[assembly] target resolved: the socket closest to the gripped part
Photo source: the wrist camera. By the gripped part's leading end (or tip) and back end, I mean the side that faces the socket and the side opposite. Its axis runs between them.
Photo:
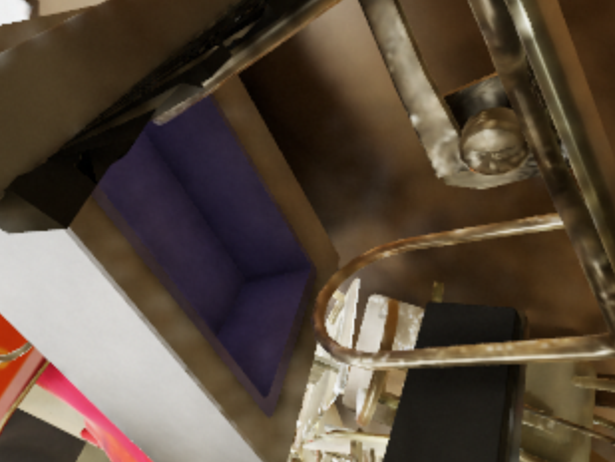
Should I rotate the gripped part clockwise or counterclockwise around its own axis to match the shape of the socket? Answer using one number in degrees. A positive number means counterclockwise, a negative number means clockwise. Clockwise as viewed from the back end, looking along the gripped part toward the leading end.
1

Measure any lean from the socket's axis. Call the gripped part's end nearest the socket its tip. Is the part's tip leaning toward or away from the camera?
It's leaning away from the camera.

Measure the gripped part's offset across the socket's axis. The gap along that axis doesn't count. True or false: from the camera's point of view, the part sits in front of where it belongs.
False

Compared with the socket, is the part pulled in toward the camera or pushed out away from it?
Pushed out

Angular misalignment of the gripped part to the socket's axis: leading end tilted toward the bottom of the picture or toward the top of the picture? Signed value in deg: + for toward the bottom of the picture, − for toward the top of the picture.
0

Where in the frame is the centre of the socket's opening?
(223, 219)

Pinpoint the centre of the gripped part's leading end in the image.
(254, 210)

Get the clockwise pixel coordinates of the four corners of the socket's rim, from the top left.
(52, 126), (186, 58), (311, 266), (266, 401)

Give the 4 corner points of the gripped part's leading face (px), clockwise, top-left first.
(158, 110), (191, 89), (328, 287), (312, 320)

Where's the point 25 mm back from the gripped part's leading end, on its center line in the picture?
(325, 188)

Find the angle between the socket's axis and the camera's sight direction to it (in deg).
52°

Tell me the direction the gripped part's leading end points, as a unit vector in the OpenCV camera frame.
[-0.68, 0.24, 0.69]

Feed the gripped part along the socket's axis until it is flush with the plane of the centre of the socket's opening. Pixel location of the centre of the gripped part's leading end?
(245, 213)
